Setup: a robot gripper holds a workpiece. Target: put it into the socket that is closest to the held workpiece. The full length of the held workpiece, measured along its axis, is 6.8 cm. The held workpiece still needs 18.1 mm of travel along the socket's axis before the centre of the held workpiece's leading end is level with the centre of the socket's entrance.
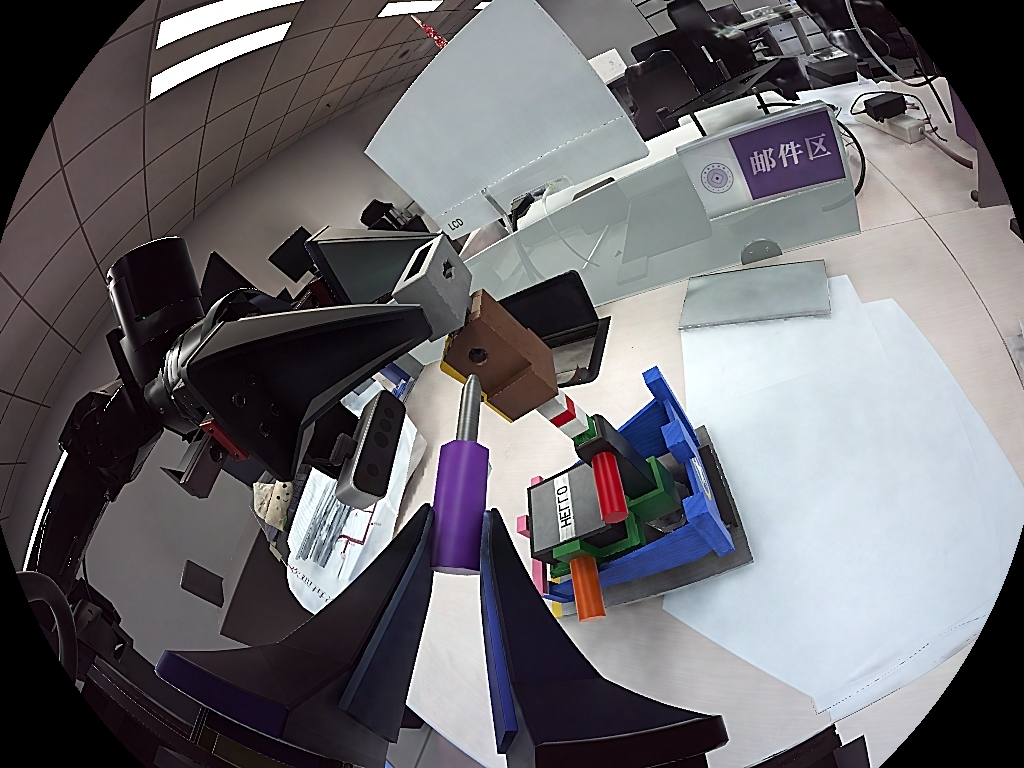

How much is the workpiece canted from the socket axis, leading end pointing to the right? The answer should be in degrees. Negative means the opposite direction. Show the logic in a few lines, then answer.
Leading end at (473, 377)
50 mm back along its center line: (459, 511)
If it were straight, that would be at (463, 499)
The difference has a component of 3.3 px to the left
At about 3.56 px/mm, that's 3.3 / 3.56 = 0.9 mm
Its tail end leans asin(0.9 / 50) = 1° that way, so its leading end points to the right
Final answer: 1
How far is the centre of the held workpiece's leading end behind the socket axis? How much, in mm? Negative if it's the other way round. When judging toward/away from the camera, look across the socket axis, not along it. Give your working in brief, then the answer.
Leading end at (473, 377), socket at (477, 356)
Gap along the axis ≈ 18.1 mm
Pushed straight in, it lands at (476, 347)
Its miss has a component of 8.9 px toward the viewer
Scale that way ≈ 1.97 px/mm
Offset = 8.9 / 1.97 = 4.5 mm
Final answer: -4.5
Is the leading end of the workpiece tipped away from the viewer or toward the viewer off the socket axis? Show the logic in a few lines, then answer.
Leading end at (473, 377)
50 mm back along its center line: (459, 511)
If it were straight, that would be at (463, 499)
The difference has a component of 15.3 px away from the viewer
At about 1.68 px/mm, that's 15.3 / 1.68 = 9.1 mm
Its tail end leans asin(9.1 / 50) = 10° that way, so its leading end points toward the viewer
Final answer: toward
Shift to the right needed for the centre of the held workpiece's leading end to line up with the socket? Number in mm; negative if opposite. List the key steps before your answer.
Leading end at (473, 377), socket at (477, 356)
Gap along the axis ≈ 18.1 mm
Pushed straight in, it lands at (476, 347)
Its miss has a component of 2.1 px to the left
Scale that way ≈ 2.47 px/mm
Offset = 2.1 / 2.47 = 0.9 mm
Final answer: 0.9
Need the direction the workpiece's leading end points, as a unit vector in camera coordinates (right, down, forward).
[0.02, -0.79, 0.61]
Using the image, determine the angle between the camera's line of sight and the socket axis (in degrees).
38°
